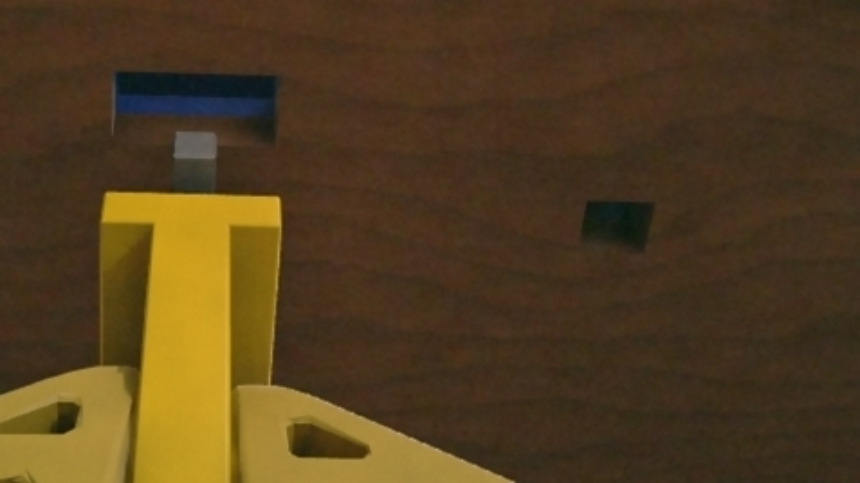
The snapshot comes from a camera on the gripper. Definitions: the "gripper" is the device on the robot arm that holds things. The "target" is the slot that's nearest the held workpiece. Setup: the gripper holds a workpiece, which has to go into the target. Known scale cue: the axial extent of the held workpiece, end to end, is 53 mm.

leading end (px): (192, 201)
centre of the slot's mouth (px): (195, 109)
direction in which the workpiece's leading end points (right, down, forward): [-0.03, -0.45, 0.89]
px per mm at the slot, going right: 9.3
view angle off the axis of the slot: 33.1°
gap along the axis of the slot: 2.0 cm
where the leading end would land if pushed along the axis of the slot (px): (195, 90)
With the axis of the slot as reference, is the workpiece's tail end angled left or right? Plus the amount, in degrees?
left, 0.6°
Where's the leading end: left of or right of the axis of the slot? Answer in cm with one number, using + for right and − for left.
0.0
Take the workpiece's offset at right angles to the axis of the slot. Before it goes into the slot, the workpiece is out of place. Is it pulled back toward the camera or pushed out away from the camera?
Pulled back
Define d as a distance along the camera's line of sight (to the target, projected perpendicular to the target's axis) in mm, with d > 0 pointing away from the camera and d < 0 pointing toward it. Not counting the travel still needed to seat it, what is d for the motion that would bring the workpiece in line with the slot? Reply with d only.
2
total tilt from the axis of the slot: 0.6°
